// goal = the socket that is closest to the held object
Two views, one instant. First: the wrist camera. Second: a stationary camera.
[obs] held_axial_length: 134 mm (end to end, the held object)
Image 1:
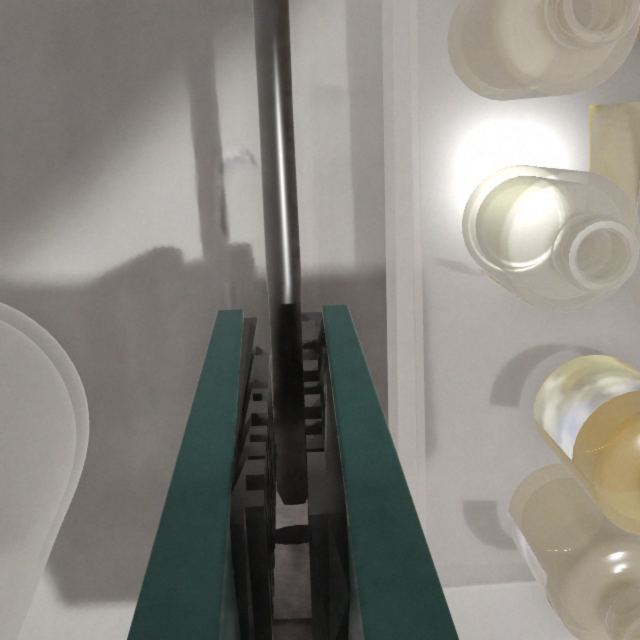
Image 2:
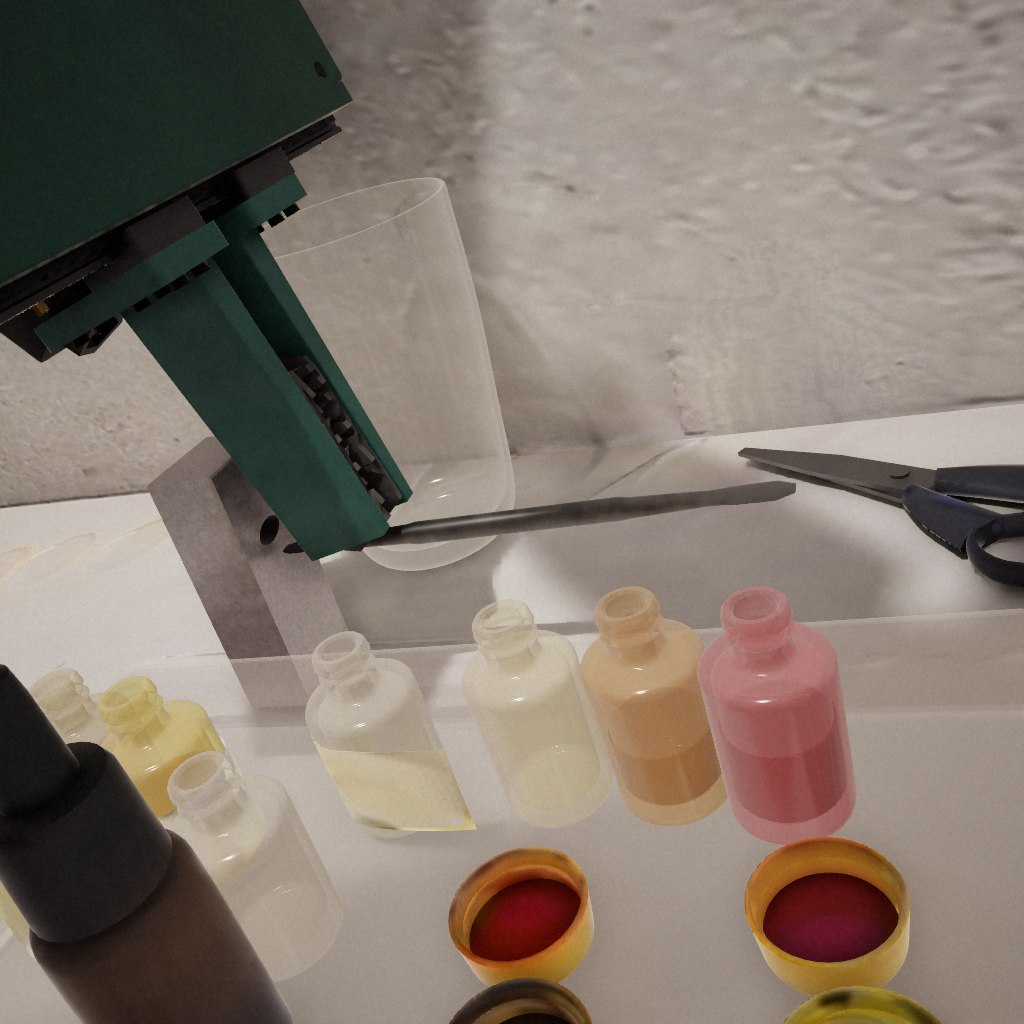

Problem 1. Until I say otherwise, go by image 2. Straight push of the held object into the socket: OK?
No. Shift the held object 5 mm up in the image and 3 mm toward the camera. Then push it straight in.
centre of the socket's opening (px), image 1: (297, 534)
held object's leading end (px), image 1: (294, 503)
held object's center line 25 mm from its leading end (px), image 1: (288, 369)
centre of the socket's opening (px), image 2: (269, 530)
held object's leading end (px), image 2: (286, 548)
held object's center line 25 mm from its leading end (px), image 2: (365, 539)
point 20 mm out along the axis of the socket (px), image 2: (333, 523)
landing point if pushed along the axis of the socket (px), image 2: (278, 549)
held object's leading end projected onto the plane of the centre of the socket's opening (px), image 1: (295, 515)
